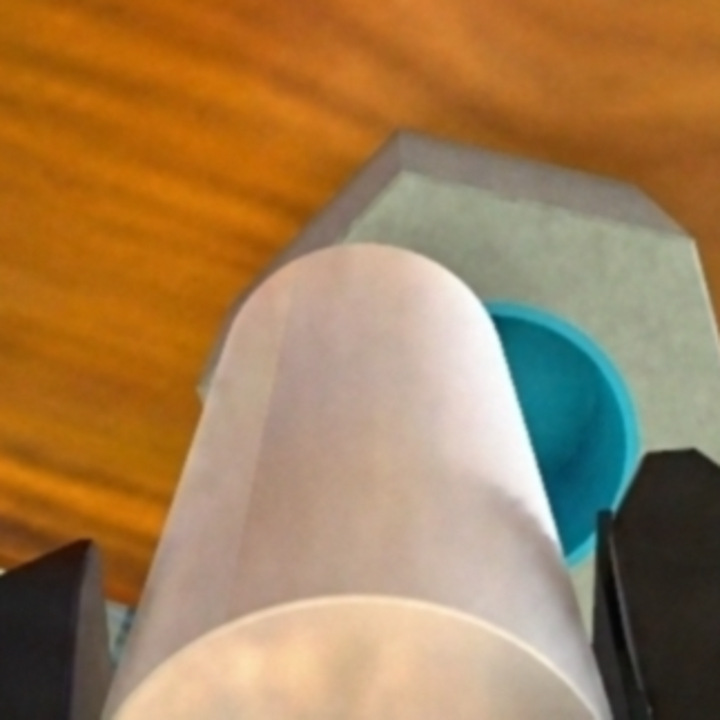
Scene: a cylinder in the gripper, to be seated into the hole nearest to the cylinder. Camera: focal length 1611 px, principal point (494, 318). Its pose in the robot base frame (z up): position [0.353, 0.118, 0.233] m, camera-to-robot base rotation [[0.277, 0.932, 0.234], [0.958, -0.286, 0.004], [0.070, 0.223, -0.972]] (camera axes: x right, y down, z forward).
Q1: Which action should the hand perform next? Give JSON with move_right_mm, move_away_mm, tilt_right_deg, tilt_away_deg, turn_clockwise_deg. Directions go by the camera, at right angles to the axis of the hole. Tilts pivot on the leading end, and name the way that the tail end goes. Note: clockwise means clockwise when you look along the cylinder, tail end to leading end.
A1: {"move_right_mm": 13.0, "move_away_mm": 16.4, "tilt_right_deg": 0, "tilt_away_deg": -1, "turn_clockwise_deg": 0}

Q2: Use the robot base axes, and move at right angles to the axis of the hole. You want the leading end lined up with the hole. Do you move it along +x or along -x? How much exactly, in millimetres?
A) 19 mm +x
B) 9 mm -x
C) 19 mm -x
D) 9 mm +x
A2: A

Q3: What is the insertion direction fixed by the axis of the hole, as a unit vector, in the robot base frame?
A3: [0.00, 0.00, -1.00]

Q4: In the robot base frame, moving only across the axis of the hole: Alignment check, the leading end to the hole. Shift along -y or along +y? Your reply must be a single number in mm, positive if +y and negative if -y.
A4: 10

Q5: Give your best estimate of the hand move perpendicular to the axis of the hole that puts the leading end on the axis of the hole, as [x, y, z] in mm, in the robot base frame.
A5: [18.5, 9.7, 0.0]

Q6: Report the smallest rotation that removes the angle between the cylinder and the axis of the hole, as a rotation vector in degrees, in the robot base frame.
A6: [0, -1, 0]
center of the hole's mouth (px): (487, 451)
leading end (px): (363, 381)
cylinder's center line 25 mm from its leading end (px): (362, 459)
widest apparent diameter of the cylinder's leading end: 284 px
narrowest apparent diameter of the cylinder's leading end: 270 px
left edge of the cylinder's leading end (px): (222, 397)
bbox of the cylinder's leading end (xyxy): [221, 242, 504, 513]
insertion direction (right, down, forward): [-0.07, -0.22, 0.97]
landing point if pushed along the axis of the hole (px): (365, 332)
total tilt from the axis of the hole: 1.3°
